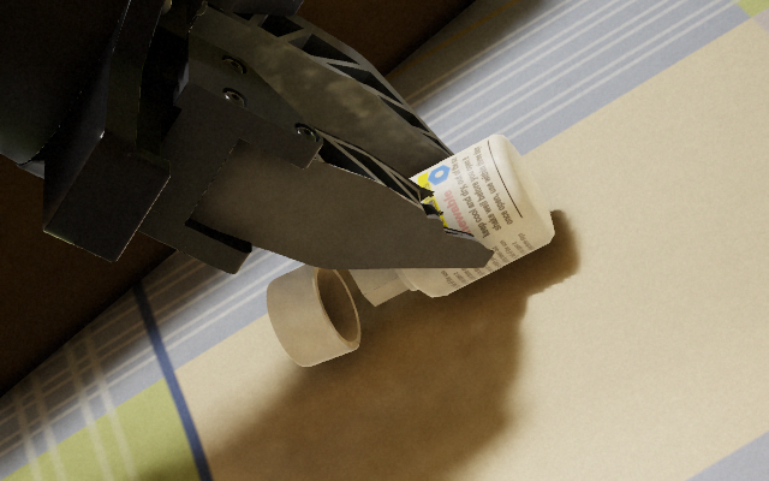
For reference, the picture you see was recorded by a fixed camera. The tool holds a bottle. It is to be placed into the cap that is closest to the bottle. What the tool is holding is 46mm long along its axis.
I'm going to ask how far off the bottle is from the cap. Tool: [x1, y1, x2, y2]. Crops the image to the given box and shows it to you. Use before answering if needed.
[250, 150, 540, 440]
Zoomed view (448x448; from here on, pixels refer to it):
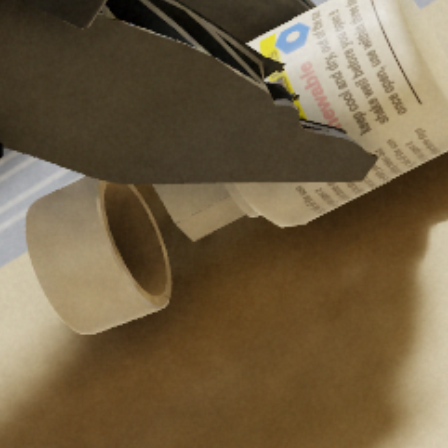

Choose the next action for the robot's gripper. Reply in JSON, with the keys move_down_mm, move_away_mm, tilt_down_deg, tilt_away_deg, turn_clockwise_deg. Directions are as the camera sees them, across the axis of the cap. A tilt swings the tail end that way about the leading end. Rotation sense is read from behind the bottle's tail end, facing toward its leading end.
{"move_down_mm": 4.8, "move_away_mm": -6.3, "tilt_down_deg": 5, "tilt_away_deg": -6, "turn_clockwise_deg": 0}

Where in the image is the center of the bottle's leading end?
(168, 189)

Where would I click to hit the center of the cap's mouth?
(135, 237)

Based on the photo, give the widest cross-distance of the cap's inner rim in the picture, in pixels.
126 px

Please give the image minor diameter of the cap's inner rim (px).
43 px

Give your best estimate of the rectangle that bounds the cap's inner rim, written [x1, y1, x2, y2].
[104, 178, 166, 296]

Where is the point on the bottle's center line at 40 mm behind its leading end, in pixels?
(399, 69)

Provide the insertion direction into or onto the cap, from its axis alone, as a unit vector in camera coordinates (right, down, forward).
[-0.88, 0.37, 0.31]

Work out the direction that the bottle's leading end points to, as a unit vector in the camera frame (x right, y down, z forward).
[-0.87, 0.45, 0.20]

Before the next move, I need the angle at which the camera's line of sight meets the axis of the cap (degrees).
70°

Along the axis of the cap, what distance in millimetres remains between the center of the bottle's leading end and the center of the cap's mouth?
5.7 mm

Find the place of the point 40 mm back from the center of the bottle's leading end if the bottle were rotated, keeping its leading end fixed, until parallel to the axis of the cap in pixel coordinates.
(402, 91)

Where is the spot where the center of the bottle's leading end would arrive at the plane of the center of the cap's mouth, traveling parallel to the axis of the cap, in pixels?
(136, 202)
